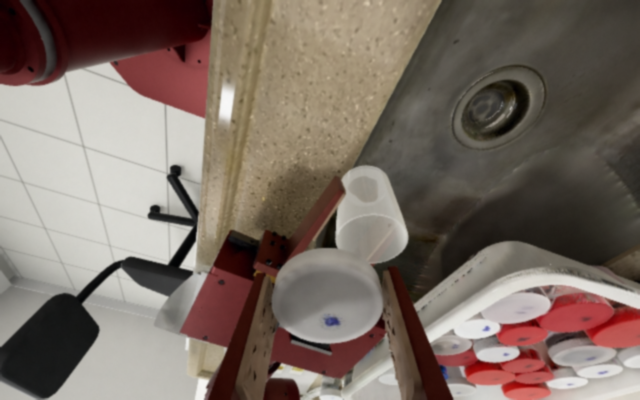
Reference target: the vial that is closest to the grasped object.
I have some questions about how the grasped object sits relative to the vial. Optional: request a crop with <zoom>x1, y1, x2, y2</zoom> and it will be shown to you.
<zoom>190, 100, 460, 370</zoom>
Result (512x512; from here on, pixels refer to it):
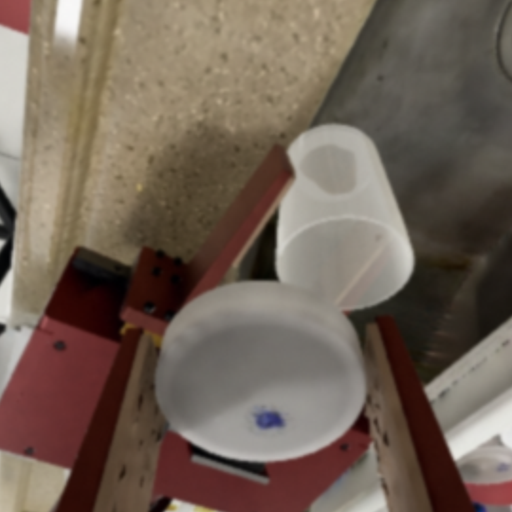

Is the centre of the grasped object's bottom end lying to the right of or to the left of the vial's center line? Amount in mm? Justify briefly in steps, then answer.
Leading end at [260, 360], vial at [343, 268]
Gap along the axis ≈ 37.7 mm
Pushed straight on, it lands at [267, 240]
Its miss has a component of 75.7 px left
Scale that way ≈ 3.51 px/mm
Offset = 75.7 / 3.51 = 21.6 mm
Answer: 21.6 mm left

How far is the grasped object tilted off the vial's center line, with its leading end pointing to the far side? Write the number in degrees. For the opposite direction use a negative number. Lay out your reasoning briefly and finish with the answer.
Leading end at [260, 360]
10 mm back along its center line: [260, 398]
If it were straight, that would be at [257, 404]
The difference has a component of 5.4 px to the near side
At about 2.59 px/mm, that's 5.4 / 2.59 = 2.1 mm
Its back end leans asin(2.1 / 10) = 12° that way, so its leading end points to the far side
Answer: 12

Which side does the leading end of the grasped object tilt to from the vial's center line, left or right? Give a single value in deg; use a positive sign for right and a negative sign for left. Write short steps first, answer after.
Leading end at [260, 360]
10 mm back along its center line: [260, 398]
If it were straight, that would be at [257, 404]
The difference has a component of 3.8 px right
At about 4.95 px/mm, that's 3.8 / 4.95 = 0.8 mm
Its back end leans asin(0.8 / 10) = 5° that way, so its leading end points left
Answer: -5

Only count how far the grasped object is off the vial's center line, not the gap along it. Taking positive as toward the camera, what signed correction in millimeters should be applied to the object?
-11.9 mm

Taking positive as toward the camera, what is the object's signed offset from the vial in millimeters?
+11.9 mm
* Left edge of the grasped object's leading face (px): [162, 365]
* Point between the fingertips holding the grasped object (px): [260, 362]
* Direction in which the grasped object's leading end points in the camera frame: [0.02, -0.43, 0.90]
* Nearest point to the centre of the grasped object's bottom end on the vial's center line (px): [358, 390]
